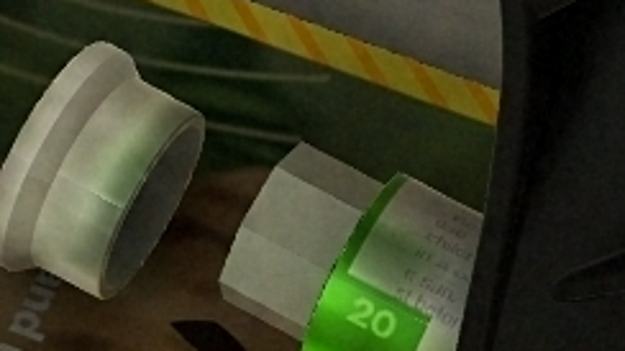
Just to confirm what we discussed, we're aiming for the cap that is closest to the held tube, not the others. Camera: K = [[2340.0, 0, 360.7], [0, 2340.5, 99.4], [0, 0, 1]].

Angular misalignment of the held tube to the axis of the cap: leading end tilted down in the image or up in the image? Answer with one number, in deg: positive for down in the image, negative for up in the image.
0
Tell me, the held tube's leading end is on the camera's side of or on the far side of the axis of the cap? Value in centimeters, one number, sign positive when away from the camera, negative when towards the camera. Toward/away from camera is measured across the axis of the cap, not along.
-0.24
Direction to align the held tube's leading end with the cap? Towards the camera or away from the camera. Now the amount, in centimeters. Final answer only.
0.24 cm away
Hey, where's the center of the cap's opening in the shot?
[153, 206]
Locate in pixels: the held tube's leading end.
[261, 220]
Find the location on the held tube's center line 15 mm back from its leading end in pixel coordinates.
[359, 271]
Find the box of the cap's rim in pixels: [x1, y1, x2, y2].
[105, 125, 200, 287]
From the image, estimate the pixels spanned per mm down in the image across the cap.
7.3
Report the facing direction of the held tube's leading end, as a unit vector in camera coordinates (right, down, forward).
[-0.88, -0.45, 0.18]
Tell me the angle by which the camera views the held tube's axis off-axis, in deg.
79
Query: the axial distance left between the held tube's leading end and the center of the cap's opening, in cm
1.46
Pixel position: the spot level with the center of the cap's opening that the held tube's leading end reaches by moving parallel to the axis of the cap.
[168, 170]
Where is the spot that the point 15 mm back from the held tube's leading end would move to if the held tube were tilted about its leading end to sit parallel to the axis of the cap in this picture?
[359, 272]
